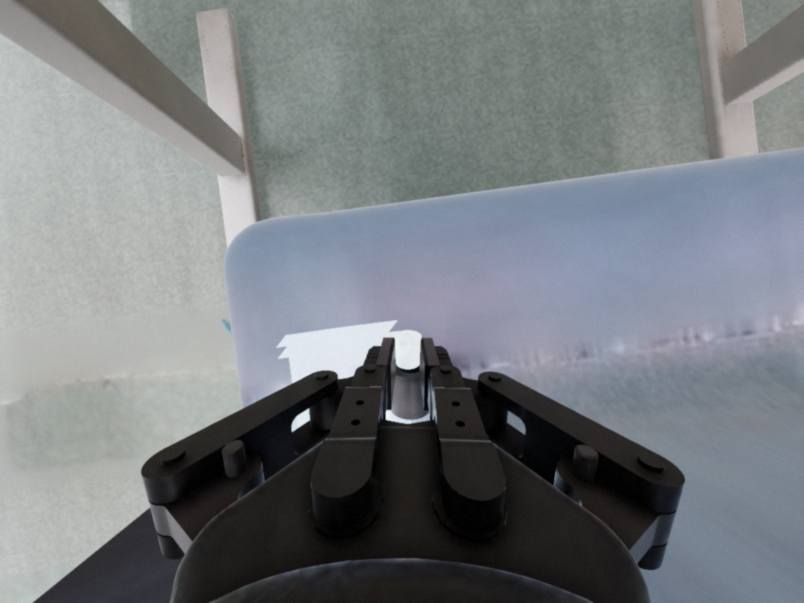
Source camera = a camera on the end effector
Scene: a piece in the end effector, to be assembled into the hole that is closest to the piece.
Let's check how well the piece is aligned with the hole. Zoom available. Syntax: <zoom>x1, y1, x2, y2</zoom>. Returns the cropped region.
<zoom>350, 300, 450, 400</zoom>
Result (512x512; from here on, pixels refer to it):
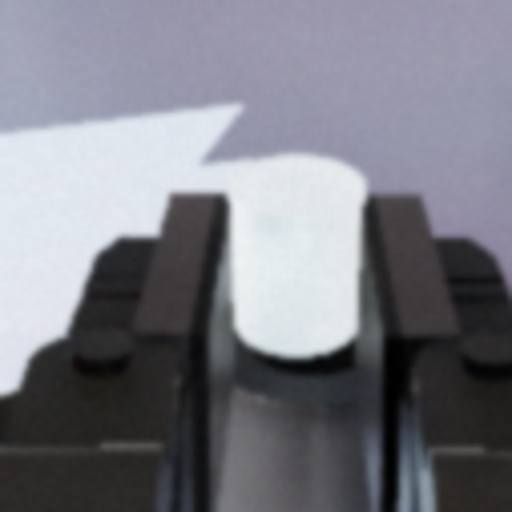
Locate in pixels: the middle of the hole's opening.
(310, 339)
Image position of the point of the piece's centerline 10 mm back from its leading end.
(296, 245)
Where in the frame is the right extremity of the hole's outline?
(376, 340)
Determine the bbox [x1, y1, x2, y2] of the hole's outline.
[245, 305, 376, 375]
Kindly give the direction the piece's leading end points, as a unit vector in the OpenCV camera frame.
[0.00, 0.94, 0.33]
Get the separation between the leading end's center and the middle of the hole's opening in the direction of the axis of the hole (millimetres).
6.6 mm
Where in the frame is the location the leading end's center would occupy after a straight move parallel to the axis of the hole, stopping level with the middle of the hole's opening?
(295, 378)
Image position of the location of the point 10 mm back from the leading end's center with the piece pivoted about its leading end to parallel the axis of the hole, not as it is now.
(297, 244)
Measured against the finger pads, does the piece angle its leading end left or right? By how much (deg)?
0°
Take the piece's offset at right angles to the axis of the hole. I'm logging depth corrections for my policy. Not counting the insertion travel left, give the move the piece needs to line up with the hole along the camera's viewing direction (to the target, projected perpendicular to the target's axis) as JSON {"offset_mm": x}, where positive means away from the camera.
{"offset_mm": 8.2}
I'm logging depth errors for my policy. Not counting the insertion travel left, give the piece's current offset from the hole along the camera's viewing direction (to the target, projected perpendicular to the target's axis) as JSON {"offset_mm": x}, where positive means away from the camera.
{"offset_mm": -8.2}
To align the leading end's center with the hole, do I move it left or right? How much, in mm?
Right, 1.6 mm
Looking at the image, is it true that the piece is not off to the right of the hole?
Yes
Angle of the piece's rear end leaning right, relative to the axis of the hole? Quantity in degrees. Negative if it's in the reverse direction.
-1
